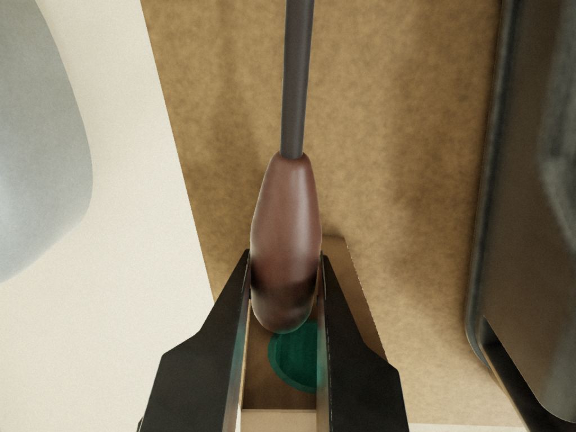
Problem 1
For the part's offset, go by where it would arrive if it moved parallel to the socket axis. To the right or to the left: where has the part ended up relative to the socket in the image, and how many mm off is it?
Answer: To the left, 10.3 mm
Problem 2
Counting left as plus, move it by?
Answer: -10.3 mm
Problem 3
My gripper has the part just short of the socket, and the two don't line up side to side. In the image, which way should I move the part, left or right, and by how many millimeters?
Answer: Right, 10.3 mm
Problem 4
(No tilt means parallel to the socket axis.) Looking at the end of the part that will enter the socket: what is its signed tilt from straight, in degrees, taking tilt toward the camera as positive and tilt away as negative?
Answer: -10.1°
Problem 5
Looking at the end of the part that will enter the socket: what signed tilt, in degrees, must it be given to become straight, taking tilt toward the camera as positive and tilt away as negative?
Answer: 10.1°
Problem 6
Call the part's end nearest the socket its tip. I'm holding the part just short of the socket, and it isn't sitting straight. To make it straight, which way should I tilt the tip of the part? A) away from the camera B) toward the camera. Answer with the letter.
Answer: B
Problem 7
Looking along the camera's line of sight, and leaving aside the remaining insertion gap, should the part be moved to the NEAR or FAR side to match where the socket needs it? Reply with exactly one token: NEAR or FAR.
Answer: NEAR
